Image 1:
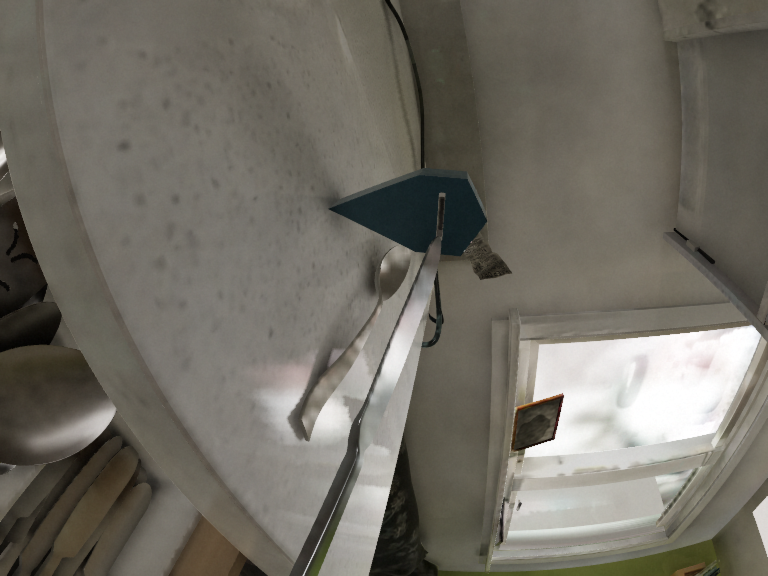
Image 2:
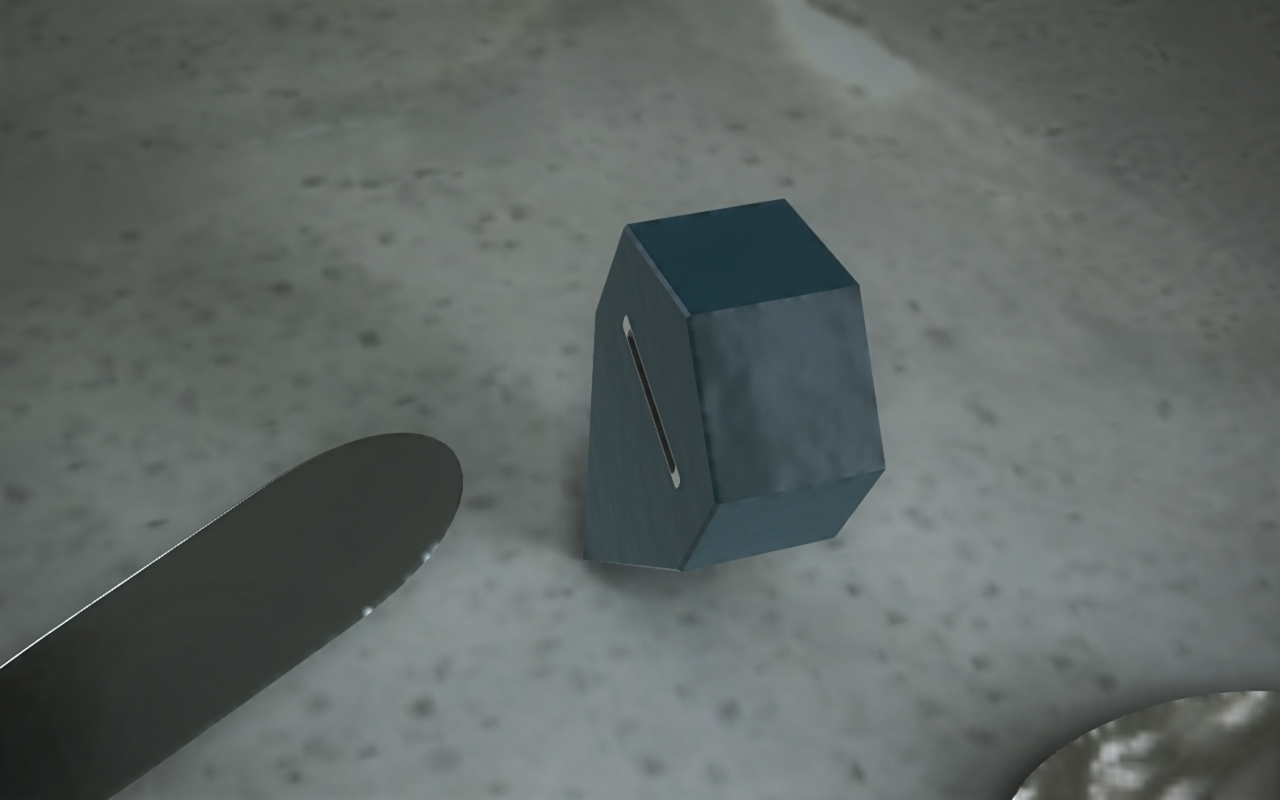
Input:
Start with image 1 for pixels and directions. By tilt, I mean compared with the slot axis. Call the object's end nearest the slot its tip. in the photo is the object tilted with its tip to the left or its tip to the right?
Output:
right

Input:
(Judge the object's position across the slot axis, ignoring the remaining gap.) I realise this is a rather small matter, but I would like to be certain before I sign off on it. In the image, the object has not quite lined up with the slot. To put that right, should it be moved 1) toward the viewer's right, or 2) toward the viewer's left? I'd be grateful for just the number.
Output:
2

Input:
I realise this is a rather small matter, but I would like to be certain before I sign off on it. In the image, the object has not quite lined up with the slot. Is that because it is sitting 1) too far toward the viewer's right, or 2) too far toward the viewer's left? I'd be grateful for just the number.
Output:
1

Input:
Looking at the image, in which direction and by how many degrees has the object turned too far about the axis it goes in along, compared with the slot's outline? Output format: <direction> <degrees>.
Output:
counterclockwise 3

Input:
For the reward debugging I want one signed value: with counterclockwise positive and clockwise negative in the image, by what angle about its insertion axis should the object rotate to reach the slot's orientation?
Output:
-3°

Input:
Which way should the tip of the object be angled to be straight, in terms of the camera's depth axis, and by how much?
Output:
Away from the camera, 22°

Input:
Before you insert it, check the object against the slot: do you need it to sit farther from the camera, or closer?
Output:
Closer

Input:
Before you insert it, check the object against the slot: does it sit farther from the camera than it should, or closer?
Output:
Farther
